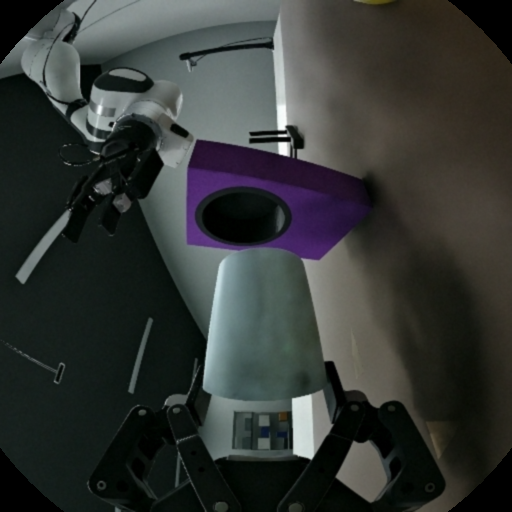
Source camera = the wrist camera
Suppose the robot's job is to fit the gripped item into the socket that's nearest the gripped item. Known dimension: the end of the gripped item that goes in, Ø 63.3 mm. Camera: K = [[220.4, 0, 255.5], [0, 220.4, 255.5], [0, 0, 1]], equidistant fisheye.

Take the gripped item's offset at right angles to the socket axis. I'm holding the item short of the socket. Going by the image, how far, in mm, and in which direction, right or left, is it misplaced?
14 mm, right

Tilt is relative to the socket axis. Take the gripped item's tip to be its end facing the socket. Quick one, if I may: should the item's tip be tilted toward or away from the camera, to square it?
Away

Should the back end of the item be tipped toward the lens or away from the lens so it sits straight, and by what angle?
Toward the lens, 5°
